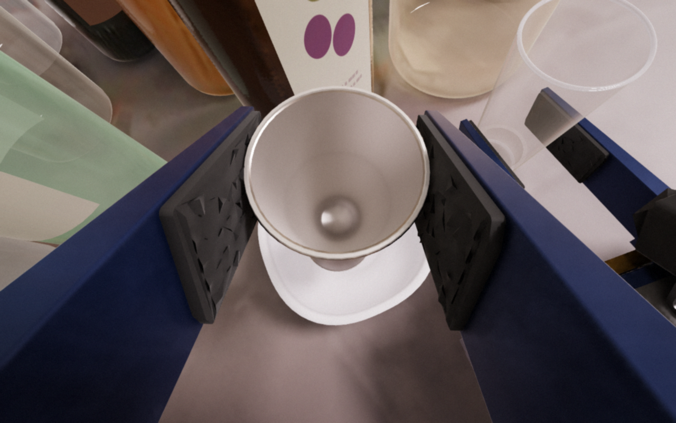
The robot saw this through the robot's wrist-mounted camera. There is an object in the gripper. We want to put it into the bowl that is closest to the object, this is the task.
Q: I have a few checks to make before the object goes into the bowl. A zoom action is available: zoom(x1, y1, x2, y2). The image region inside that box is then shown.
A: zoom(160, 30, 520, 390)
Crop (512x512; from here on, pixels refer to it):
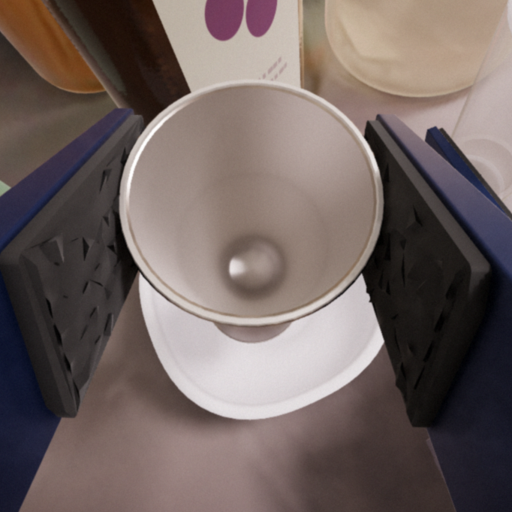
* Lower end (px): [252, 294]
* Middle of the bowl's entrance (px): [259, 283]
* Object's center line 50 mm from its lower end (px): [254, 259]
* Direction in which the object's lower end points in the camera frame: [-0.01, 0.26, 0.97]
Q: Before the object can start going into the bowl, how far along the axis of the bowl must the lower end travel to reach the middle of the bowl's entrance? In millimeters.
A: Unclear when looking along the axis: probably 5 to 24 mm. A look from the side would settle it.
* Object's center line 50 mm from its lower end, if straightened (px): [225, 255]
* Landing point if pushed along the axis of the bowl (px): [259, 304]
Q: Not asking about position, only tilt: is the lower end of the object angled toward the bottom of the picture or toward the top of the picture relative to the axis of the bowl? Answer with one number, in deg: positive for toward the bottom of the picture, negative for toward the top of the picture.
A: -1
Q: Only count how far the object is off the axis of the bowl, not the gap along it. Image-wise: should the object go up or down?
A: Up
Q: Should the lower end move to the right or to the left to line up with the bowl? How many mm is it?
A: Right, 0.1 mm
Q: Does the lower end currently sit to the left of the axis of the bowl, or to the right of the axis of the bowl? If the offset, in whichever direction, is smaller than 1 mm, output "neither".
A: neither
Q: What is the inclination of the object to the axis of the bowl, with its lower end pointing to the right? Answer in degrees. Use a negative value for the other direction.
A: -8
